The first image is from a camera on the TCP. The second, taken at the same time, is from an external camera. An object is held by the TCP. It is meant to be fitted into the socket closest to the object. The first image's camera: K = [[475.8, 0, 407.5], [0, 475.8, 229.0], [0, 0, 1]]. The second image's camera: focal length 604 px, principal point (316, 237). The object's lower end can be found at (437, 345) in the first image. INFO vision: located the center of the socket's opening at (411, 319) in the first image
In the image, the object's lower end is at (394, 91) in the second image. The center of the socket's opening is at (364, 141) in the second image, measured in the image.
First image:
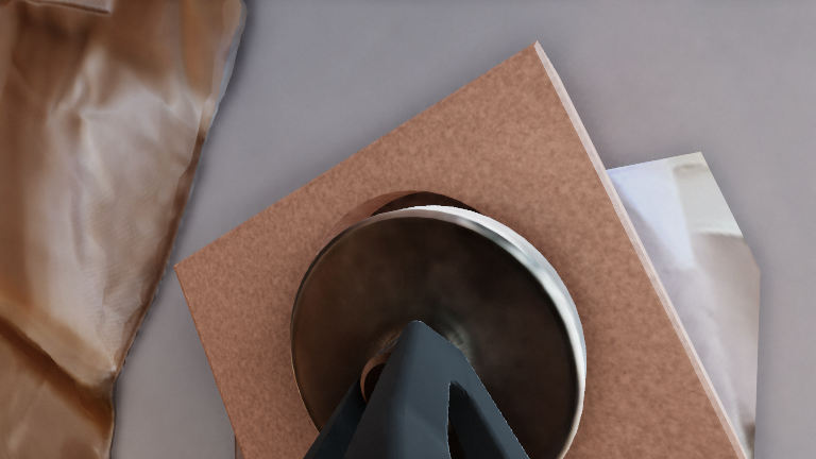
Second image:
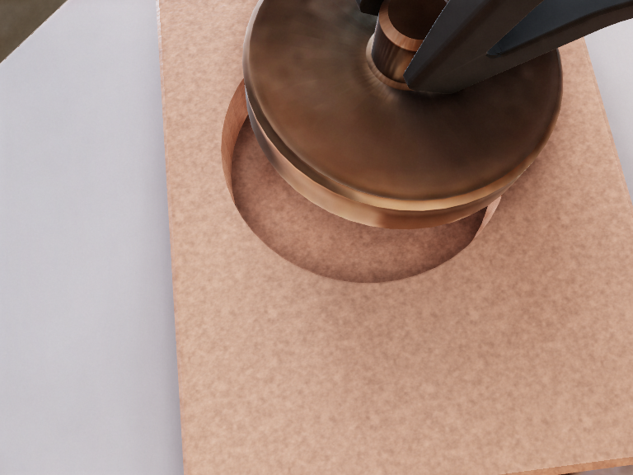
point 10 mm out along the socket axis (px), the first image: (394, 329)
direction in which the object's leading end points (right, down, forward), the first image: [0.38, -0.11, 0.92]
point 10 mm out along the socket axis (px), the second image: (367, 122)
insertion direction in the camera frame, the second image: [0.01, 0.28, 0.96]
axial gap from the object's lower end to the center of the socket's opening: 7.9 mm
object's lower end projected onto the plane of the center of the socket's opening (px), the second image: (390, 108)
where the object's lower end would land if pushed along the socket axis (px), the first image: (448, 336)

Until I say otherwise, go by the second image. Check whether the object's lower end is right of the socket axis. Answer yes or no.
yes

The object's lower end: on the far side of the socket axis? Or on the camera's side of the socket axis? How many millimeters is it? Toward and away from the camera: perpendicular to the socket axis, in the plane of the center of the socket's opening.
far side, 10.2 mm

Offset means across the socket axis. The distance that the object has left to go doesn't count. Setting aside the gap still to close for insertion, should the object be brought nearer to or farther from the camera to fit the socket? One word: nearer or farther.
nearer

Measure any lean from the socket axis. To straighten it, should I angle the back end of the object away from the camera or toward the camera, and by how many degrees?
Toward the camera, 3 degrees

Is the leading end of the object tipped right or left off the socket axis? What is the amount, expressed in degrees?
left, 3 degrees

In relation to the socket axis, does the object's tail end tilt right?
yes

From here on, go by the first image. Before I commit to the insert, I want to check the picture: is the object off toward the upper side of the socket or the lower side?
It's off toward the lower side in the picture.

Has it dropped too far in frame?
Yes
